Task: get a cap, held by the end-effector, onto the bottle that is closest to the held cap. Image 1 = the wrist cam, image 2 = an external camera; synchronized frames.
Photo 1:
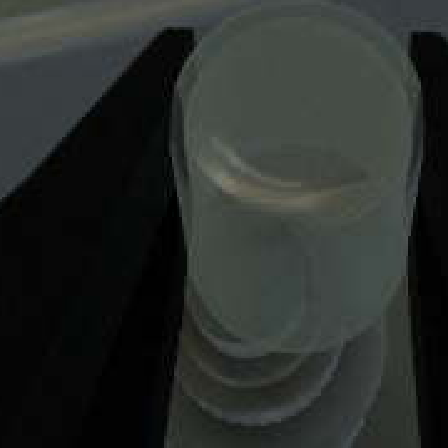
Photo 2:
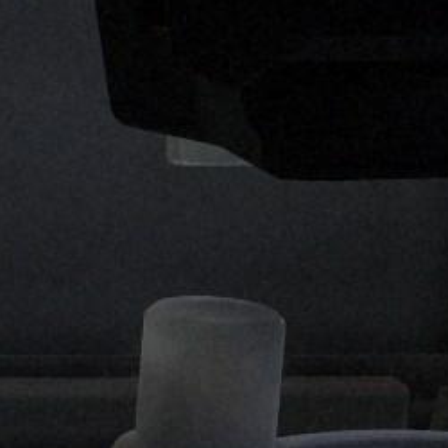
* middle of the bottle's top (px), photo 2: x=215, y=310
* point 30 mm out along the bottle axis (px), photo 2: x=241, y=1
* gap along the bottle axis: 14.0 mm

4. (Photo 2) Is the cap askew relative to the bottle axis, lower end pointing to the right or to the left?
right

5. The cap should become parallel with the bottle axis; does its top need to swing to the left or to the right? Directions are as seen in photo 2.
right
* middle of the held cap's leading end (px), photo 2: x=279, y=164
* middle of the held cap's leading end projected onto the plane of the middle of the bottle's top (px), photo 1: x=298, y=265
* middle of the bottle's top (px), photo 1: x=244, y=272

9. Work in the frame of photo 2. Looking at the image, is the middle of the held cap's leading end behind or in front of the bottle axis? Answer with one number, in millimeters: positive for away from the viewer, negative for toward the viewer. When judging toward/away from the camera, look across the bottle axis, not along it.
3.3

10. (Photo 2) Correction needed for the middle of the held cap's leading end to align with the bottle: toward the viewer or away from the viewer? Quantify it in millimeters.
toward, 3.3 mm

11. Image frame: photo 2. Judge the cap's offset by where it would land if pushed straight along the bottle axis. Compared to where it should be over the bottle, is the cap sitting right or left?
right

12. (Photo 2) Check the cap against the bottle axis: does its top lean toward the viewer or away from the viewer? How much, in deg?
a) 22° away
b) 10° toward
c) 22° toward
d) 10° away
d

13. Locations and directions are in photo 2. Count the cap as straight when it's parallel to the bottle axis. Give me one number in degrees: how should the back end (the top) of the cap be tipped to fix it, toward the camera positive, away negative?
+10°
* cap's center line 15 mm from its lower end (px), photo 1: x=297, y=169
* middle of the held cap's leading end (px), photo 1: x=297, y=238
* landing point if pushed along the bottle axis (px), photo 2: x=267, y=306
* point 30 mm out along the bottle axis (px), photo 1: x=228, y=208

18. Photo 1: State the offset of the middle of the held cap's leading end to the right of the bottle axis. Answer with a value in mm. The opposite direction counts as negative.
5.8

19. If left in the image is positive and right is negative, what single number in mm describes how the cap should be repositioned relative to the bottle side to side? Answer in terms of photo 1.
+5.8 mm
